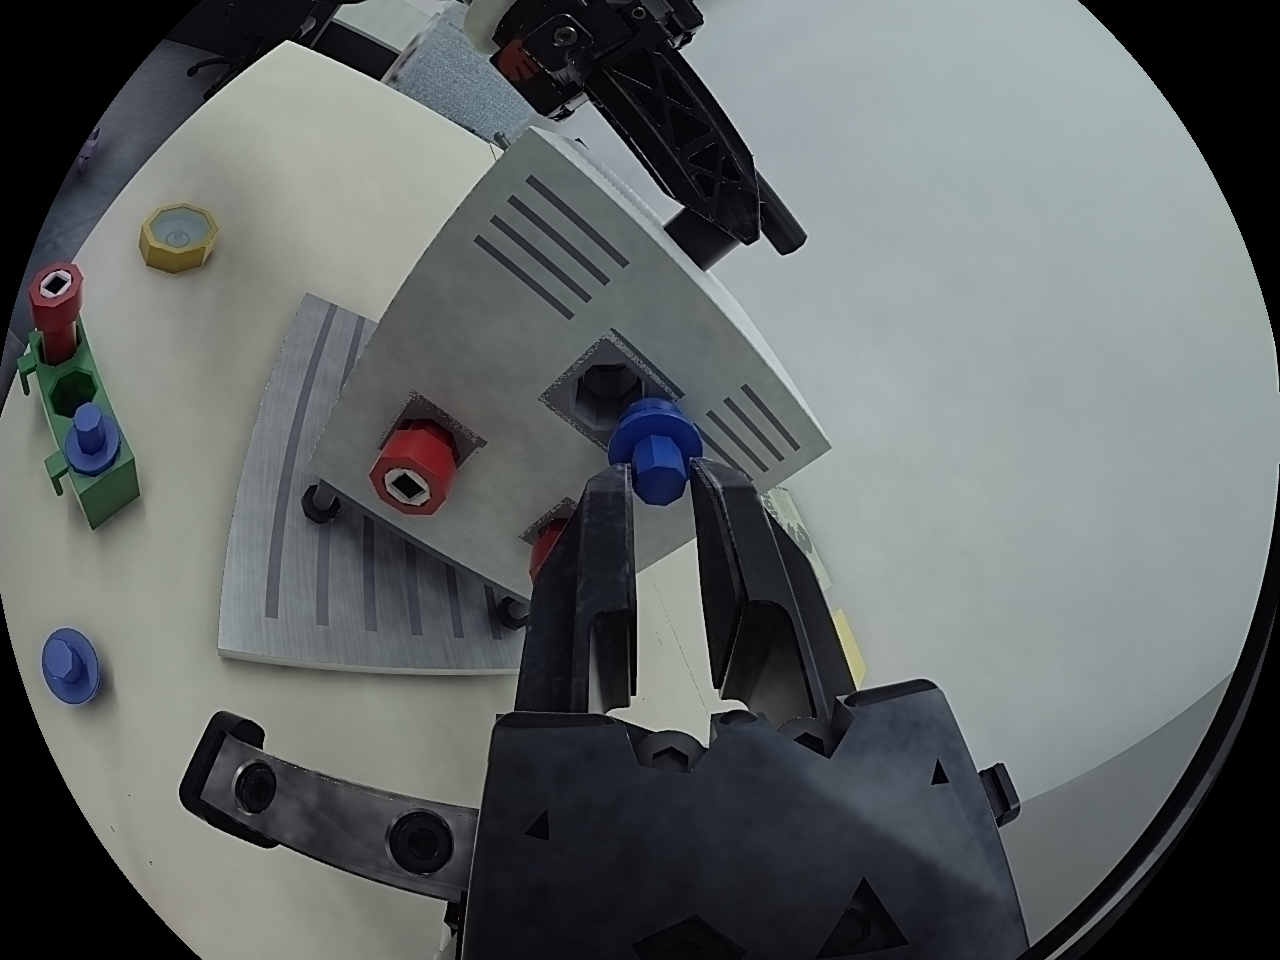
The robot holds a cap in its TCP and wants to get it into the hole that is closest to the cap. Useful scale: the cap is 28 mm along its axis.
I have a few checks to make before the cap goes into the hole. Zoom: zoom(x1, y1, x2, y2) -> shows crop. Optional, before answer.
zoom(550, 320, 810, 580)
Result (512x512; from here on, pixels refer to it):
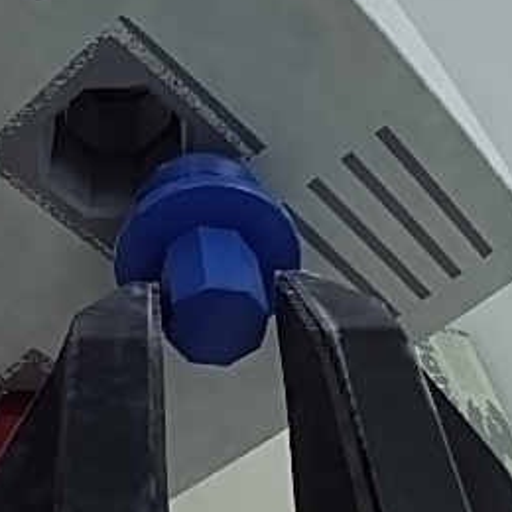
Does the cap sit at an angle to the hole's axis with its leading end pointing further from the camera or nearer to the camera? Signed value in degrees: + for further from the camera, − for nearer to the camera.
+6
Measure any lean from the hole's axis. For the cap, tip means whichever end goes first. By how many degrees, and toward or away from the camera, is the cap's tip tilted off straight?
6 degrees, away from the camera.
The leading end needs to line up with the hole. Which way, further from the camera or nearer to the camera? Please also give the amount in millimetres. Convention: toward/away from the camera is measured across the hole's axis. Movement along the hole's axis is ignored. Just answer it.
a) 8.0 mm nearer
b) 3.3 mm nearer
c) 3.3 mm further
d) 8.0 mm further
a
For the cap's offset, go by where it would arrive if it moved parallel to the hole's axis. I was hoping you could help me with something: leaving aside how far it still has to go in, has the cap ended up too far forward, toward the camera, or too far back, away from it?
back
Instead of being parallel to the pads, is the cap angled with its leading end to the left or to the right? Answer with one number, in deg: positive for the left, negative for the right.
+1
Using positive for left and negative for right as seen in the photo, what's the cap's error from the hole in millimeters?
-11.0 mm
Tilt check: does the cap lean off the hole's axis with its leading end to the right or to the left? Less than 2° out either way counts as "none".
none
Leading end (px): [199, 206]
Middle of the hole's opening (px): [115, 151]
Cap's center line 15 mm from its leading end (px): [208, 264]
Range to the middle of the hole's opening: 11.8 cm
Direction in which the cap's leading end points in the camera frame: [-0.05, -0.58, 0.81]
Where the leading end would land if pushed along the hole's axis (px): [198, 197]
